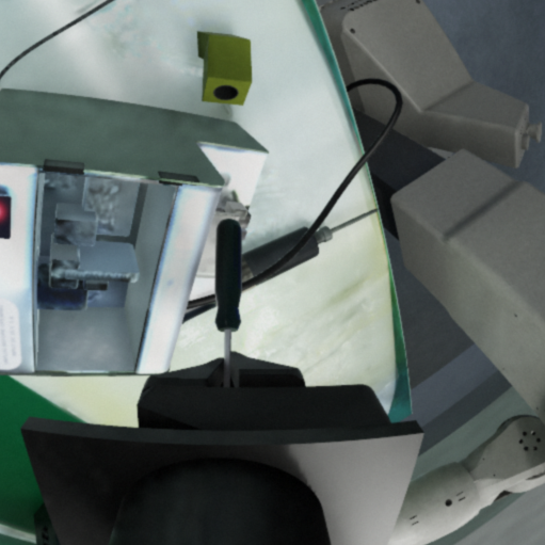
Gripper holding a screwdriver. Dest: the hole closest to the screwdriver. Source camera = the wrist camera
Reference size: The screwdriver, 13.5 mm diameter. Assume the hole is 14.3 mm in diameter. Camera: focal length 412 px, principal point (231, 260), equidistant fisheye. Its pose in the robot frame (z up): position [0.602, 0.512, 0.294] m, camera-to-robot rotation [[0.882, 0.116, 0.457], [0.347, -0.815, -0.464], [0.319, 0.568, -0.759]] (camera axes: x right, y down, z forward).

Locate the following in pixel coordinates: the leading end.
(228, 221)
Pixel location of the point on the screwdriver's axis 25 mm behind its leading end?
(228, 264)
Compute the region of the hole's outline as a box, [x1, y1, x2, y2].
[214, 85, 237, 99]
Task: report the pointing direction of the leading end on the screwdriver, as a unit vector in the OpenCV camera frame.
[0.01, -0.91, 0.40]
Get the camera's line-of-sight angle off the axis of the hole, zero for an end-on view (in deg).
52
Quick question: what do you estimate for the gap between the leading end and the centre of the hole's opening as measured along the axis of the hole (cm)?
8.70
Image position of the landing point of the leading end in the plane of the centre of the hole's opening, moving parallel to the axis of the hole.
(228, 93)
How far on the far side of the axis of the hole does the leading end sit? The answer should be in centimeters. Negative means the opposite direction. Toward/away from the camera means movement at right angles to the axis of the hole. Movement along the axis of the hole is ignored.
0.02
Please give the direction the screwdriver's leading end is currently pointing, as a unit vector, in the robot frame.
[0.08, 0.56, -0.82]
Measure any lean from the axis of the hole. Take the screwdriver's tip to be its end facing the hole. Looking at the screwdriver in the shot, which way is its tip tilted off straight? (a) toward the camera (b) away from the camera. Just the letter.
b
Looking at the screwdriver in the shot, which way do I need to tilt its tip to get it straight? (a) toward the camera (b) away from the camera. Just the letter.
a
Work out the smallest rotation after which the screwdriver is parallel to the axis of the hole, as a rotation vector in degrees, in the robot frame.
[8, 4, 3]
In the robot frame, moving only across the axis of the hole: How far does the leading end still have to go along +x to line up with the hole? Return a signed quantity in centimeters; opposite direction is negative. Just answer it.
-0.16
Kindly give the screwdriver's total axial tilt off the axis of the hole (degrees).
9
